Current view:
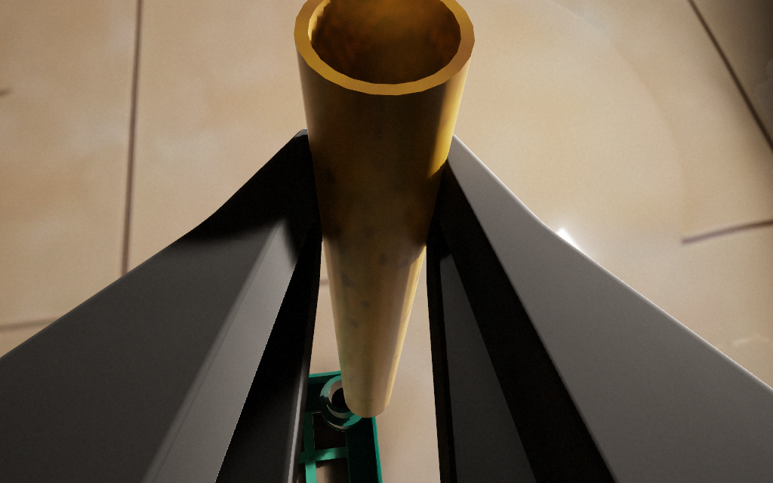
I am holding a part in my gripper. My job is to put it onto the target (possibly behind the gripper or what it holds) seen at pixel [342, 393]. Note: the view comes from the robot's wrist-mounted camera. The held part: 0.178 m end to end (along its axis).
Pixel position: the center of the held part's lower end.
(367, 393)
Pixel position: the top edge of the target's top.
(343, 375)
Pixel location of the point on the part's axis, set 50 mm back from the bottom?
(369, 360)
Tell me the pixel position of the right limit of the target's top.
(360, 394)
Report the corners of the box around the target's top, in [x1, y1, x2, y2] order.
[324, 375, 360, 412]
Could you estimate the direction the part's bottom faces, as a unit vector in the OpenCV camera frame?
[-0.04, 0.49, 0.87]
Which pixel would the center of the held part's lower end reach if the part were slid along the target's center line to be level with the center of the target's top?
(367, 394)
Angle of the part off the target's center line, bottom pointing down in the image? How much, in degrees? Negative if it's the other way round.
5
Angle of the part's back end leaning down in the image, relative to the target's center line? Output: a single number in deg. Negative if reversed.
-5
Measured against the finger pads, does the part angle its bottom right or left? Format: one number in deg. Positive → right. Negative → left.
0
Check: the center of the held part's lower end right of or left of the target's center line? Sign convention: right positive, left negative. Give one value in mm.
10.7
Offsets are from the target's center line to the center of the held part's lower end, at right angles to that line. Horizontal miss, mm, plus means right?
10.7 mm
